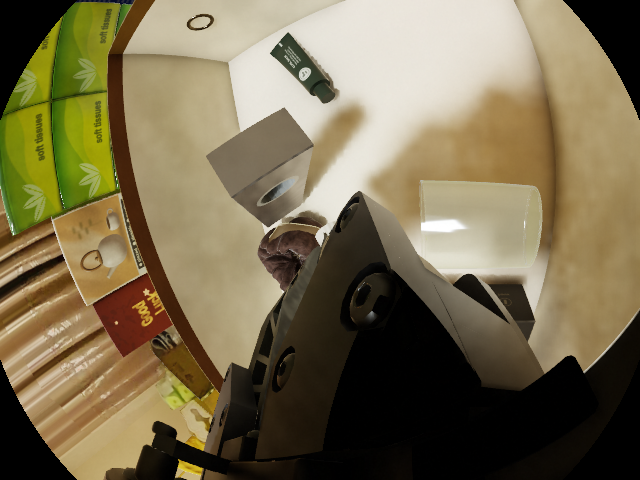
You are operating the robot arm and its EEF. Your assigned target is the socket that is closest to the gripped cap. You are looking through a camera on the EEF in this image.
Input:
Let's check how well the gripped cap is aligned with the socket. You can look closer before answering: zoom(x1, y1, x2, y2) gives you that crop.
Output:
zoom(220, 140, 360, 280)
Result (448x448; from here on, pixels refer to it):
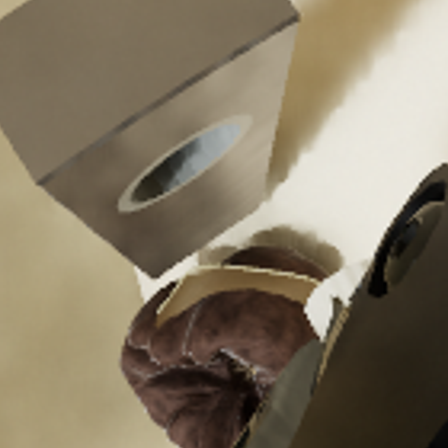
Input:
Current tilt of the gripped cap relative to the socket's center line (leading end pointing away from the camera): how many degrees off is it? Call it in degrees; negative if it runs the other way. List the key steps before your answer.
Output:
If it were straight, the gripped cap would be seen about 92° from end-on
It's seen about 66° from end-on
Its back end leans 92 - 66 = 26° nearer to the camera, so its leading end points further from the camera
Answer: 26
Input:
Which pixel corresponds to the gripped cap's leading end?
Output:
[355, 289]
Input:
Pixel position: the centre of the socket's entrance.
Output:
[185, 164]
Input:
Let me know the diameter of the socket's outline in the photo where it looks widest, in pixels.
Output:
133 px
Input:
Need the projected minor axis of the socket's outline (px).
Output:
31 px
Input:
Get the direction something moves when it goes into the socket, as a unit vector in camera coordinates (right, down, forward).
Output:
[-0.57, -0.82, -0.04]
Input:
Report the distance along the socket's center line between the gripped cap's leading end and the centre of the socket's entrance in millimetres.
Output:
27.9 mm
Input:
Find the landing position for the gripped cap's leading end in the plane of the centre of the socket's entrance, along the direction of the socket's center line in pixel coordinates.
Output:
[242, 128]
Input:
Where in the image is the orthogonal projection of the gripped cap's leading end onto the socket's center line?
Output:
[299, 328]
